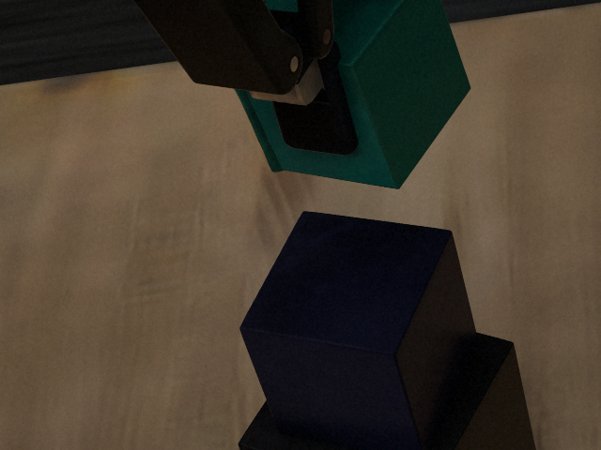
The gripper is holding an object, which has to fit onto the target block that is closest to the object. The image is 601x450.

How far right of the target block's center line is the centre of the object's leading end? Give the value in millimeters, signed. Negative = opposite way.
18.7
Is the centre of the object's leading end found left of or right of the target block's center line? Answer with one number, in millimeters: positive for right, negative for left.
18.7
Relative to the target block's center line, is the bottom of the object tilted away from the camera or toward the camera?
toward
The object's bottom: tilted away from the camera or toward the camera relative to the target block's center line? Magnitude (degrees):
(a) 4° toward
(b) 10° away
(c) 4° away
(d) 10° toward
a
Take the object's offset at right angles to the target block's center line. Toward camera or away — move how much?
26.8 mm toward the camera.
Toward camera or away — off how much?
26.8 mm away from the camera.
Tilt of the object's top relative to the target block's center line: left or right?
left
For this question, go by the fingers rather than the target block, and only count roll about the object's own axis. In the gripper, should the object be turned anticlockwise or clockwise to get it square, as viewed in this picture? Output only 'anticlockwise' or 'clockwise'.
anticlockwise
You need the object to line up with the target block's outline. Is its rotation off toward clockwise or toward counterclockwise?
It's off toward clockwise.
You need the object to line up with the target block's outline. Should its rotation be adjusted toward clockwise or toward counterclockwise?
It should be adjusted toward counterclockwise.
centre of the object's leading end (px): (370, 130)
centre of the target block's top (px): (346, 278)
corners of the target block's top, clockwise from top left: (302, 208), (453, 228), (394, 355), (236, 328)
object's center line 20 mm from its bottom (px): (349, 77)
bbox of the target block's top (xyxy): [236, 208, 453, 355]
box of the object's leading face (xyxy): [269, 73, 472, 192]
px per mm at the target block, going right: 3.4
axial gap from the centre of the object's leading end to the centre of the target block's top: 29.3 mm
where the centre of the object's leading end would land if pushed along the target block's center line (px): (389, 201)
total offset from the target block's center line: 32.7 mm
